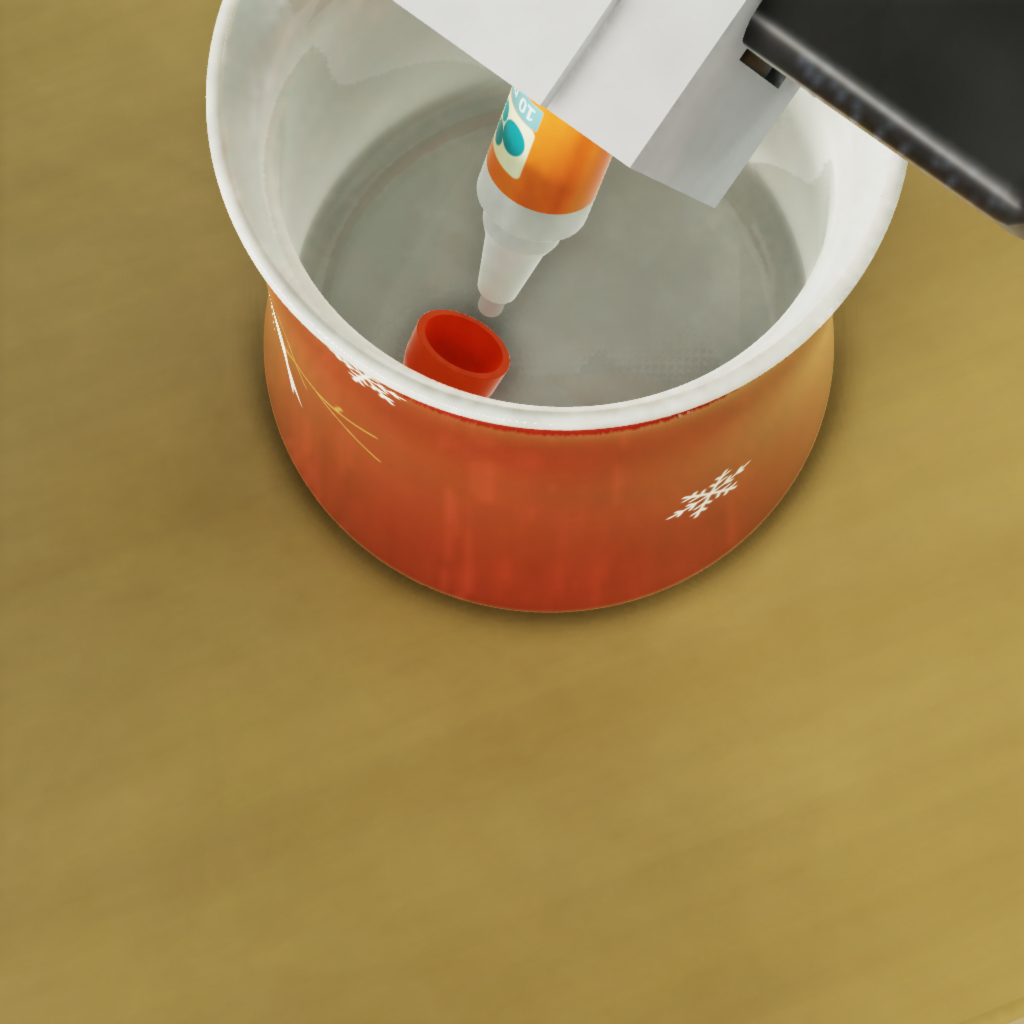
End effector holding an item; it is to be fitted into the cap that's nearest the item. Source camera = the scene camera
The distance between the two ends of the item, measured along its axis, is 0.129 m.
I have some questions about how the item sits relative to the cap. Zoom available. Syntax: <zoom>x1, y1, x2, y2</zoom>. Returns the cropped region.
<zoom>330, 120, 580, 370</zoom>
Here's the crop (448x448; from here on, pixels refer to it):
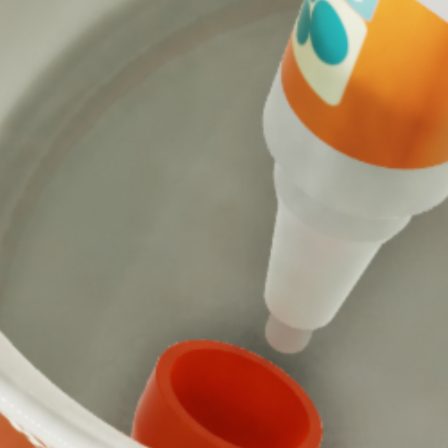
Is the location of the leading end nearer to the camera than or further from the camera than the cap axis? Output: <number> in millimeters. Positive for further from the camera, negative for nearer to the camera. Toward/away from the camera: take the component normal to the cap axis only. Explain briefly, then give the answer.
Leading end at (283, 342), cap at (240, 401)
Gap along the axis ≈ 5.0 mm
Pushed straight in, it lands at (258, 386)
Its miss has a component of 21.9 px further from the camera
Scale that way ≈ 6.47 px/mm
Offset = 21.9 / 6.47 = 3.4 mm
Final answer: 3.4
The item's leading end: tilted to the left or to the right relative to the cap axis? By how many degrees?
Right, 6°
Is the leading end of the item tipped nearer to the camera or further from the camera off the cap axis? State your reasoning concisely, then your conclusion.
If it were straight, the item would be seen about 58° from end-on
It's seen about 44° from end-on
Its rear end leans 58 - 44 = 14° nearer to the camera, so its leading end points further from the camera
Final answer: Further
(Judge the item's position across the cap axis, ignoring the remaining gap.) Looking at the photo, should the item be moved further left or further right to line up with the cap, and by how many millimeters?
Further left, 0.8 mm
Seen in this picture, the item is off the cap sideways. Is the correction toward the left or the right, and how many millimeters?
Toward the left, 0.8 mm
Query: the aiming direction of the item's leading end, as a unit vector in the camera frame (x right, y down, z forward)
[-0.26, 0.60, 0.76]
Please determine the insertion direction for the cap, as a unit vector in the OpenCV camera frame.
[-0.42, 0.70, 0.58]
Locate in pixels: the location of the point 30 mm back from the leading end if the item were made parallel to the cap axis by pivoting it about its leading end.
(440, 64)
